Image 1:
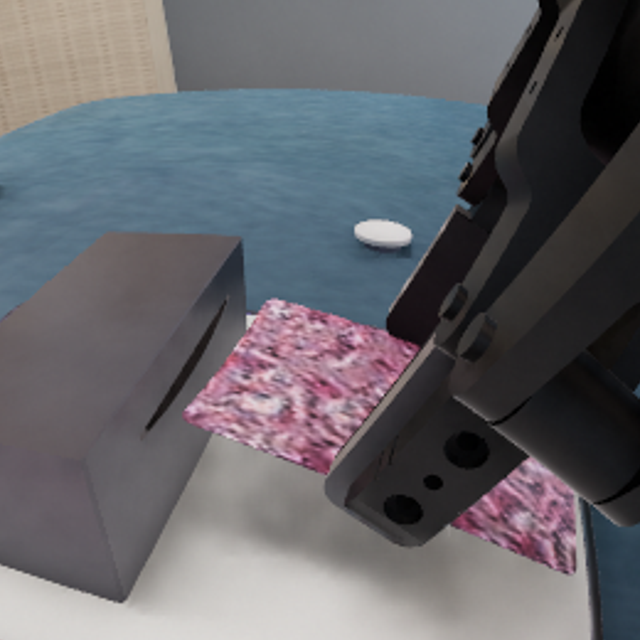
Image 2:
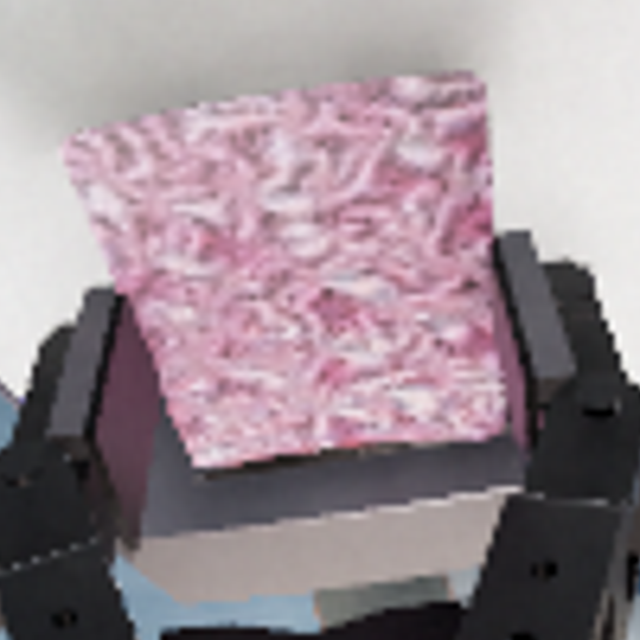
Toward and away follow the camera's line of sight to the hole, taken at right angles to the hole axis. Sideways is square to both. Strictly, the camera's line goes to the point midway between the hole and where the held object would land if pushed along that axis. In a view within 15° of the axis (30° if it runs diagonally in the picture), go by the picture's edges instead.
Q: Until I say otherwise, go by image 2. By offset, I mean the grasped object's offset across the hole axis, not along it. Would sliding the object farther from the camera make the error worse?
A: No
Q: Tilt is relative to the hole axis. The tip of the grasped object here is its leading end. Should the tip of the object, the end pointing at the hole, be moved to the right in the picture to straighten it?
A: Yes
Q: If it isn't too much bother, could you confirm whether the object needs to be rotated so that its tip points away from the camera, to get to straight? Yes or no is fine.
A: Yes
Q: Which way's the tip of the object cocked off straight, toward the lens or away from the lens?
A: Toward
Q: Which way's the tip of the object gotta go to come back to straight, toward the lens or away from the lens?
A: Away
